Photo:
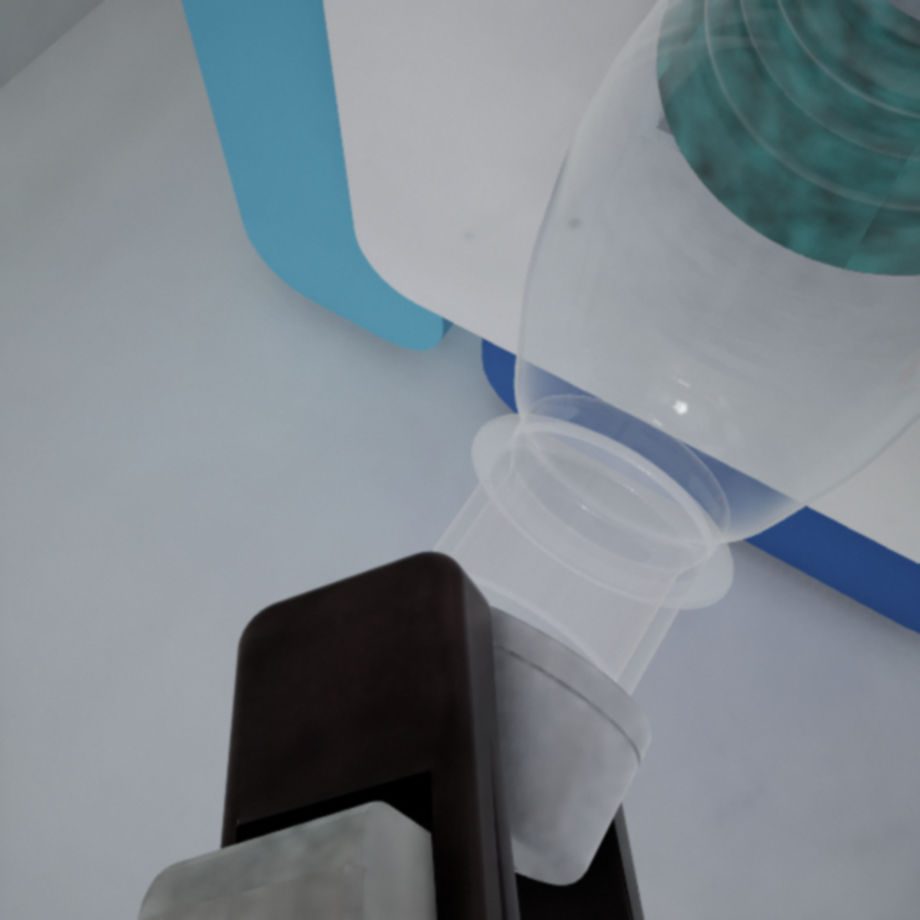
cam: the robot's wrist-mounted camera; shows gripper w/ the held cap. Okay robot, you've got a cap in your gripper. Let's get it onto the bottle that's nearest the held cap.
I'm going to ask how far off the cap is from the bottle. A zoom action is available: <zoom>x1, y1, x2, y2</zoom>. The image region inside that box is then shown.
<zoom>290, 450, 760, 920</zoom>
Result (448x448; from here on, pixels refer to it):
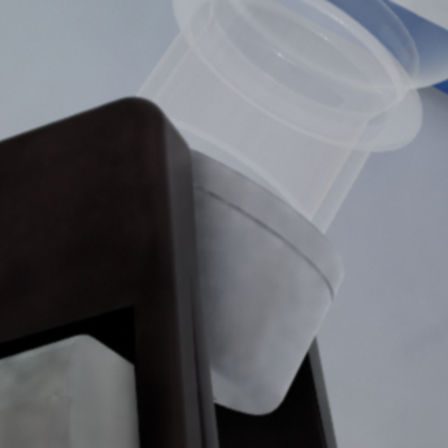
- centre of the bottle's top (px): [215, 183]
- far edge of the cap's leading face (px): [185, 235]
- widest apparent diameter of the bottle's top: 235 px
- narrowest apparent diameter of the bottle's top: 69 px
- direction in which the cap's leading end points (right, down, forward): [0.46, -0.79, 0.40]
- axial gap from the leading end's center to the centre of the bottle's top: 3 mm
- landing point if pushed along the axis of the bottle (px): [217, 186]
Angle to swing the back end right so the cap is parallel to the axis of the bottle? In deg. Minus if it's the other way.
-4.9
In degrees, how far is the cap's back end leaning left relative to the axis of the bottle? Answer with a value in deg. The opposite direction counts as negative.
-4.9
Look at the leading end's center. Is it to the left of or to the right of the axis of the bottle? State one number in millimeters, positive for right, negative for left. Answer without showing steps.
0
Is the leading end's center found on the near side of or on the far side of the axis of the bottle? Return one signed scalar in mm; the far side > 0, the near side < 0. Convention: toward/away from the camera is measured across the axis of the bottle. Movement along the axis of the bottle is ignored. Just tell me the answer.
0
